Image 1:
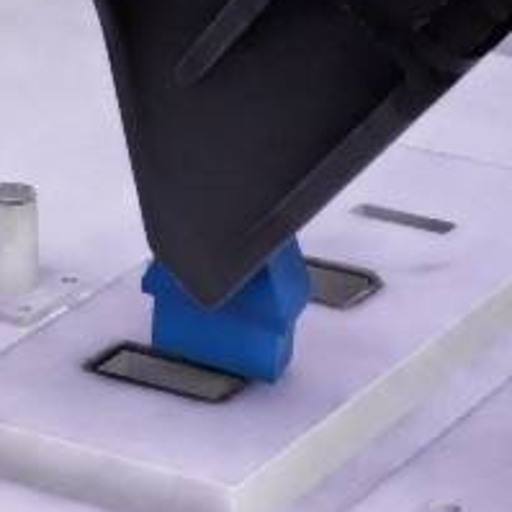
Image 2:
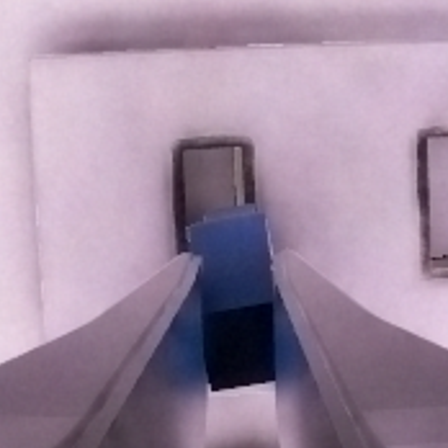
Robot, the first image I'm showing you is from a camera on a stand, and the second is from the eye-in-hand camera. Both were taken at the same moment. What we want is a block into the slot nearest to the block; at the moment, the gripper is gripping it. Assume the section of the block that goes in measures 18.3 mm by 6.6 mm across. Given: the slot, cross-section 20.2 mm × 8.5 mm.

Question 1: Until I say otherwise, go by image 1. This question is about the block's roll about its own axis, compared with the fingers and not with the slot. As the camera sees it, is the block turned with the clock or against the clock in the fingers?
against
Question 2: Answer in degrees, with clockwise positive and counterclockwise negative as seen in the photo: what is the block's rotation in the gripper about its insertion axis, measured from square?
-9°
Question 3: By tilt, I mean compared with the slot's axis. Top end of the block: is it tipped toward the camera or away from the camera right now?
toward
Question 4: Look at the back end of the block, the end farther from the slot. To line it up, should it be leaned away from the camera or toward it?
Away
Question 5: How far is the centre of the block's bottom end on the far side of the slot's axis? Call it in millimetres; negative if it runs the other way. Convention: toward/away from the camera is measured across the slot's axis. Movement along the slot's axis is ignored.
-1
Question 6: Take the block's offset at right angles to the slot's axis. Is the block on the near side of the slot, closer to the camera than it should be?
Yes
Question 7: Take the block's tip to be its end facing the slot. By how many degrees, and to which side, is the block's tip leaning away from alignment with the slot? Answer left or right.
4 degrees, left
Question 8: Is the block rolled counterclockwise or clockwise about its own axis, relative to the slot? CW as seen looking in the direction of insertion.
Counterclockwise
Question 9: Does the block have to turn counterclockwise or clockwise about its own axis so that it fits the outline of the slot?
Clockwise
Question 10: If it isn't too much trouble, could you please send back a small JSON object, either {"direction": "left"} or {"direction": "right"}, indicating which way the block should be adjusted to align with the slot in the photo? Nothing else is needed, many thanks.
{"direction": "left"}
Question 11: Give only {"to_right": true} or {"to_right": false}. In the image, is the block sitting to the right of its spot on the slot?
{"to_right": true}
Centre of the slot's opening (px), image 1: (168, 372)
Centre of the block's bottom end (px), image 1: (221, 352)
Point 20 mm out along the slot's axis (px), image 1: (166, 237)
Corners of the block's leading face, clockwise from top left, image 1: (169, 320), (291, 358), (273, 385), (150, 346)
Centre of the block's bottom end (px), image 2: (241, 269)
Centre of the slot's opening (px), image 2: (216, 219)
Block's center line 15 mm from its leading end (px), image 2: (242, 310)
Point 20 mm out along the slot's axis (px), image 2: (237, 235)
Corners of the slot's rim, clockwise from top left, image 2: (181, 149), (242, 145), (249, 288), (190, 293)
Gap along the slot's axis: 3 mm
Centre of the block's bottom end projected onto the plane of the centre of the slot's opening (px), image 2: (237, 266)
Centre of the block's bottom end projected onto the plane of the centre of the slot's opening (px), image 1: (221, 375)
